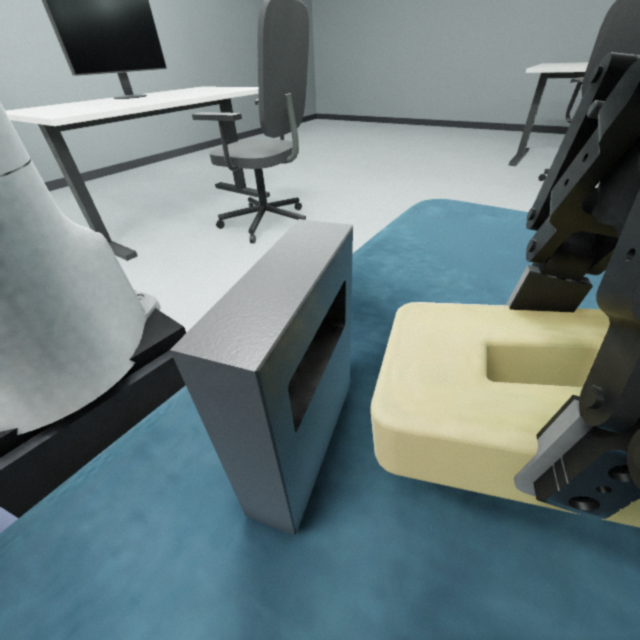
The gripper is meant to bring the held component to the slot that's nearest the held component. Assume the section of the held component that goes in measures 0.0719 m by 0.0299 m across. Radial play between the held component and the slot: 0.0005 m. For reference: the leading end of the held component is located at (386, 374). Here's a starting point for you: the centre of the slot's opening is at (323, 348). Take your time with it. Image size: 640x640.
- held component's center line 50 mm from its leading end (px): (521, 392)
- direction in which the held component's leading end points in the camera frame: [-0.93, -0.08, 0.35]
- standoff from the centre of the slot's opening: 0.0300 m
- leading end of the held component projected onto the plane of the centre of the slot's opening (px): (320, 359)
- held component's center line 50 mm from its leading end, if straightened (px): (517, 404)
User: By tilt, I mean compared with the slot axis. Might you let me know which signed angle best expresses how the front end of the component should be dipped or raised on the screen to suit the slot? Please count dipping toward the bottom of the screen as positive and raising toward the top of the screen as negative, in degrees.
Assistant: -5°
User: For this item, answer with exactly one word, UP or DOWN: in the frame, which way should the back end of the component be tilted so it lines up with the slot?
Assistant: DOWN
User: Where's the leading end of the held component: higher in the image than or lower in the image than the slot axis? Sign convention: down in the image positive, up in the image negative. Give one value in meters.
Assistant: 0.0053
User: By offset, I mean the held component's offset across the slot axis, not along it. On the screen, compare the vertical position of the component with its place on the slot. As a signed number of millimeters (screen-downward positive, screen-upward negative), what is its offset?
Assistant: +5.3 mm
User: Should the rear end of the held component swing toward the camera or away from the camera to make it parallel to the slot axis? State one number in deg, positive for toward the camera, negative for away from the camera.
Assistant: -5
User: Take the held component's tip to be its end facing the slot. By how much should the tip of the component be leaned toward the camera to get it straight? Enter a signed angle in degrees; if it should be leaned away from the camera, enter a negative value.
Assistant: 5°
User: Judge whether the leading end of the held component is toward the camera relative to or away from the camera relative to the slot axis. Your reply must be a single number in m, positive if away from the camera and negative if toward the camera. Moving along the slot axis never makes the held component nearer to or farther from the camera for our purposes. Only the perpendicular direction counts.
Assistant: -0.0015
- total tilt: 7°
